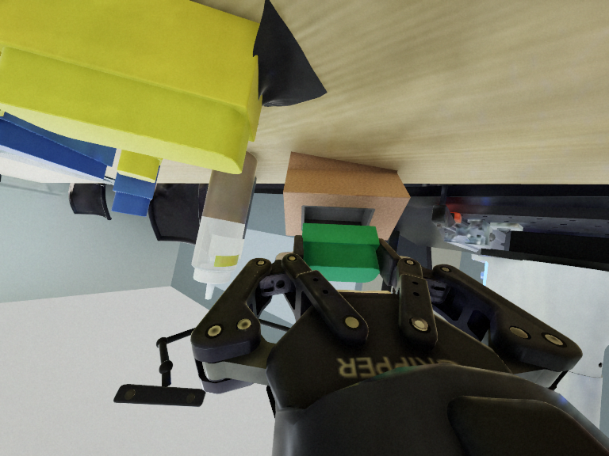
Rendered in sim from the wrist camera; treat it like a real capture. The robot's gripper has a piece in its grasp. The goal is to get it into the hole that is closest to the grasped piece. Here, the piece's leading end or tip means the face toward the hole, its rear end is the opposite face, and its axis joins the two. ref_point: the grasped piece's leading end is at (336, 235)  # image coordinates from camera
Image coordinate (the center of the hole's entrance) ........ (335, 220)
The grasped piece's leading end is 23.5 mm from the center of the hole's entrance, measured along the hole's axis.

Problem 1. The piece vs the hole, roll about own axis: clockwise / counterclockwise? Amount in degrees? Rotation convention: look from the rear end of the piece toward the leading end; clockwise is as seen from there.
0°

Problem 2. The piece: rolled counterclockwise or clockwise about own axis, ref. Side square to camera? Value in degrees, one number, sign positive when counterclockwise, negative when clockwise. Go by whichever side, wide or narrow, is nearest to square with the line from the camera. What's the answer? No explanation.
-12

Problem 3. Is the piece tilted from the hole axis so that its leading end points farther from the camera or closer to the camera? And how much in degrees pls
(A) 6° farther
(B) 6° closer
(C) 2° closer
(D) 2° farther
B

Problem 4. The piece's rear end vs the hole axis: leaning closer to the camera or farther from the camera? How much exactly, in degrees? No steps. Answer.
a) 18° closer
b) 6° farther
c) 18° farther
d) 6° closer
b

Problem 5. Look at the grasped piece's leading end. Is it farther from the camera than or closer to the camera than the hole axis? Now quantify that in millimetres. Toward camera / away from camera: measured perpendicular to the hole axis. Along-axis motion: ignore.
4.2 mm closer

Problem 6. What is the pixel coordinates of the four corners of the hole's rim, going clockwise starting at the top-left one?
(304, 206), (372, 209), (363, 232), (303, 229)

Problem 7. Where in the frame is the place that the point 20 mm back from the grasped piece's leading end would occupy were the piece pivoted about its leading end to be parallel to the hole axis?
(338, 252)

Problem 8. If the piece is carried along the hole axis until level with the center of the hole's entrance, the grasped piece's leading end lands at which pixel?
(334, 217)
